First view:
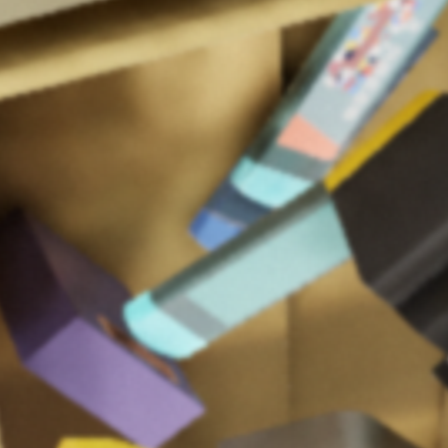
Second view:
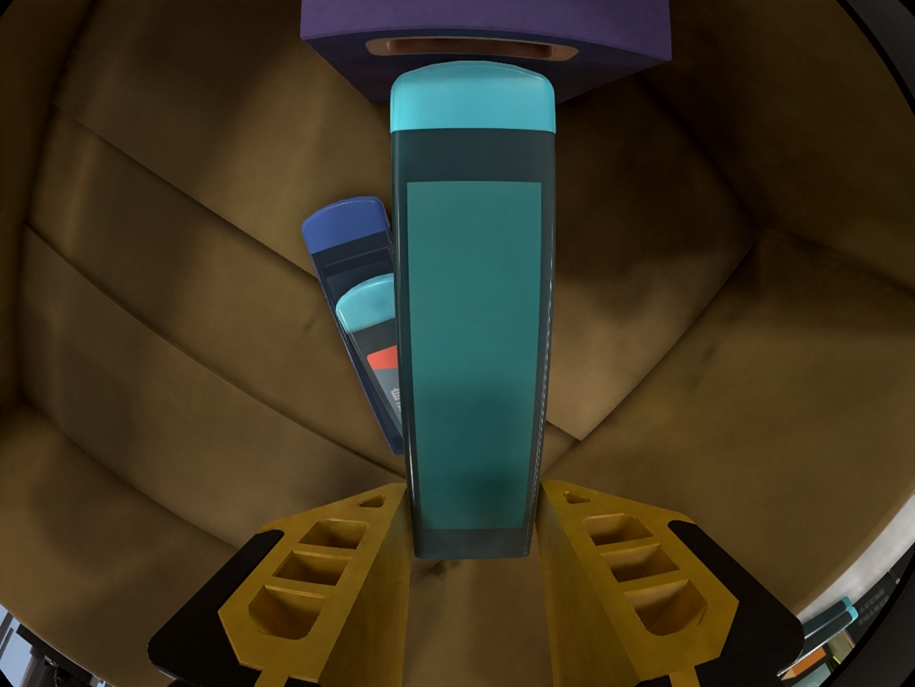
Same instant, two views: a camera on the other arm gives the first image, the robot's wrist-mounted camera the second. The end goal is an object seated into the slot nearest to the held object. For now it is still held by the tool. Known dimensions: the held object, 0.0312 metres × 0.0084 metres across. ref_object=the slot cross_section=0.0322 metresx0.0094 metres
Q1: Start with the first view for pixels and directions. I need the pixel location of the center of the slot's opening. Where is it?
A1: (138, 349)
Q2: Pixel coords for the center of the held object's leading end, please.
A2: (143, 338)
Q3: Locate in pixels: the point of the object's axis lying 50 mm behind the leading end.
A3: (268, 262)
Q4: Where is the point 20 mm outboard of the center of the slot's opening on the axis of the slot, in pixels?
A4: (182, 314)
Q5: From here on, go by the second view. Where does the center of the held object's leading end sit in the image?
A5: (472, 66)
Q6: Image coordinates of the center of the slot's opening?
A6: (472, 46)
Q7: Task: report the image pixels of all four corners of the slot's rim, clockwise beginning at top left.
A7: (384, 40), (562, 47), (548, 58), (390, 53)
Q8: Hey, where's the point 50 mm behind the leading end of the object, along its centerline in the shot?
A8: (474, 313)
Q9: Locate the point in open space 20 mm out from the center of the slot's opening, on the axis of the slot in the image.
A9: (472, 142)
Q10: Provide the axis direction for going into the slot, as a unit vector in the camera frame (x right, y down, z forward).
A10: [0.00, -0.90, -0.44]
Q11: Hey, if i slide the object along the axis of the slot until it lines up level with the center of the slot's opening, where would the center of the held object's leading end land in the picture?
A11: (472, 49)
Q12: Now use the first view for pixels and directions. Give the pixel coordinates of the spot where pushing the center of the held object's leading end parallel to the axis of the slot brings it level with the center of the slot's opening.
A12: (136, 345)
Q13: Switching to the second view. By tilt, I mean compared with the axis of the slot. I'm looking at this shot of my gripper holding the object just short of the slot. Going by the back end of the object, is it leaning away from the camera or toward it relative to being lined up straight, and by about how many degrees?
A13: Toward the camera, 10.3°
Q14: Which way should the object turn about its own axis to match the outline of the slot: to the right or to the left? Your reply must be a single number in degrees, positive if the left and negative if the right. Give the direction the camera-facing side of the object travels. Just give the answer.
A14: -3.9
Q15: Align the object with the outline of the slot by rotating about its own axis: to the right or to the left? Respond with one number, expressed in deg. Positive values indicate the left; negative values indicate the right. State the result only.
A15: -3.9
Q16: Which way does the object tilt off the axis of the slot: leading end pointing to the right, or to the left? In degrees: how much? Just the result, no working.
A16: Left, 1.0°
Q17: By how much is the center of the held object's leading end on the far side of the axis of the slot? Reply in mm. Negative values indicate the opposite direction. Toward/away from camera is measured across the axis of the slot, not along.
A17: 2.6
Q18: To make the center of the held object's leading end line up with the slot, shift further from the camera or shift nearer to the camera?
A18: Nearer
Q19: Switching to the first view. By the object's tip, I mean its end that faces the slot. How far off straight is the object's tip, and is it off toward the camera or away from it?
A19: 7.7°, away from the camera
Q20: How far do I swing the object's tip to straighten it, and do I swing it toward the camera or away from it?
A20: 7.7°, toward the camera
